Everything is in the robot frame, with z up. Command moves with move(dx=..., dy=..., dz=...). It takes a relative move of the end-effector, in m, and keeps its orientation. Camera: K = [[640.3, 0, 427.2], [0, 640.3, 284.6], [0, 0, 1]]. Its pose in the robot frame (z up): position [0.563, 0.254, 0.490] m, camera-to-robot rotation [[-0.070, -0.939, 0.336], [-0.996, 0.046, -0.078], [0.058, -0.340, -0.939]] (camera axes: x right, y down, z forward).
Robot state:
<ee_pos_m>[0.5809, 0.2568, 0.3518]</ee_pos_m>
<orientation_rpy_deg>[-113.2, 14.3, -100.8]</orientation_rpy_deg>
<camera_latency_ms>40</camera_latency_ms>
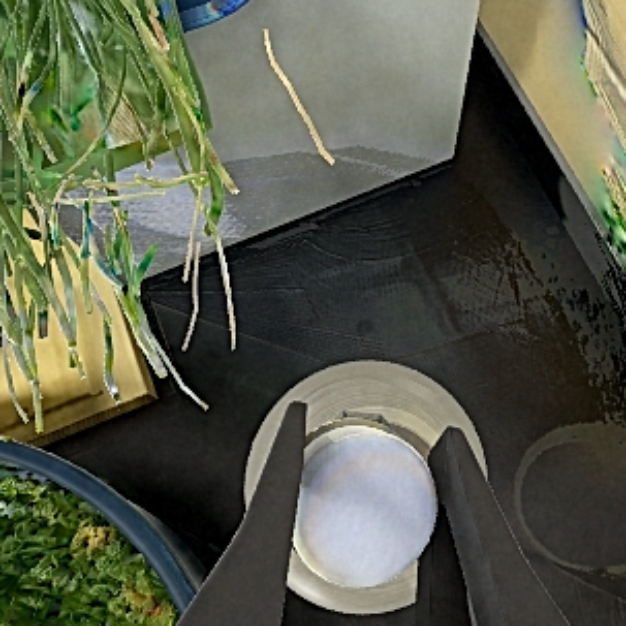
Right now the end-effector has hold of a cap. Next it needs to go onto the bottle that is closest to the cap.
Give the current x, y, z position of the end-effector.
[0.5809, 0.2568, 0.3518]

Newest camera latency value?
40 ms
